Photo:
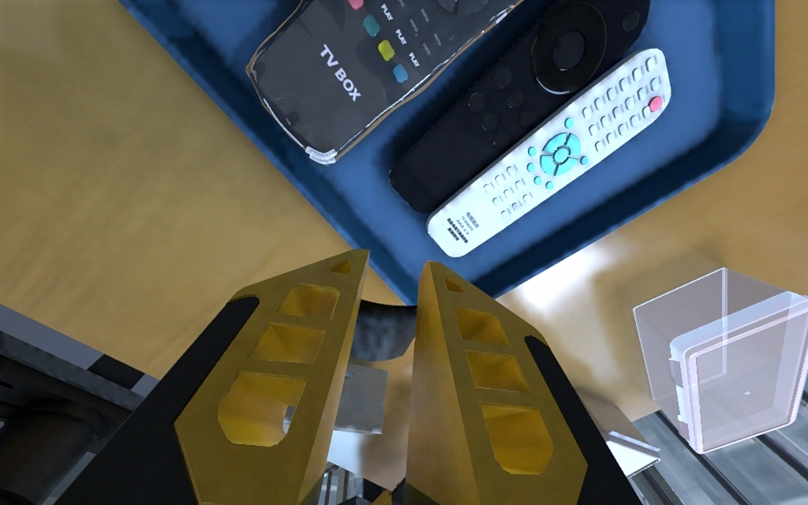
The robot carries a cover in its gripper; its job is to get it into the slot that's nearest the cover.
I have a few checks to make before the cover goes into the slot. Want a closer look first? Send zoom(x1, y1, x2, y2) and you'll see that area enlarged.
zoom(270, 270, 470, 470)
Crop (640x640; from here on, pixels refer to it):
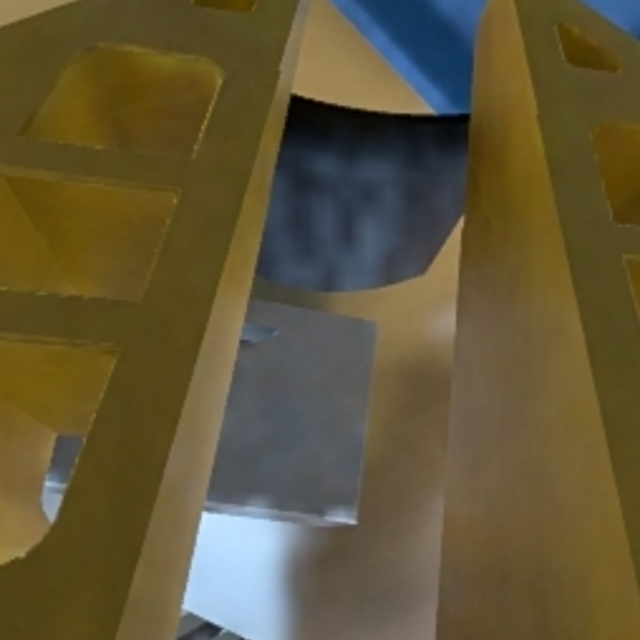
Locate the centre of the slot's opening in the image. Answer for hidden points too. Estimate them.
[205, 330]
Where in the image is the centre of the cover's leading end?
[312, 270]
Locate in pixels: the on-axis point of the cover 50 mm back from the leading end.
[351, 138]
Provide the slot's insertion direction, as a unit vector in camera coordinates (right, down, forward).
[-0.35, 0.55, 0.76]
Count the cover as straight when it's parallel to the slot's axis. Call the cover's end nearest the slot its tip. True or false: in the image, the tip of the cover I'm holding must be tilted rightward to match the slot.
False
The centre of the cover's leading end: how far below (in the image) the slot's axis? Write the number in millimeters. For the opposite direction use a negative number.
10.1
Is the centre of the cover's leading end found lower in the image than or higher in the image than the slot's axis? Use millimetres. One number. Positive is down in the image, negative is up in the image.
10.1
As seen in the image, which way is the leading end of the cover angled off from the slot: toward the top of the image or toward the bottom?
bottom
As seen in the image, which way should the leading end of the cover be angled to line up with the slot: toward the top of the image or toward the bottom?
top
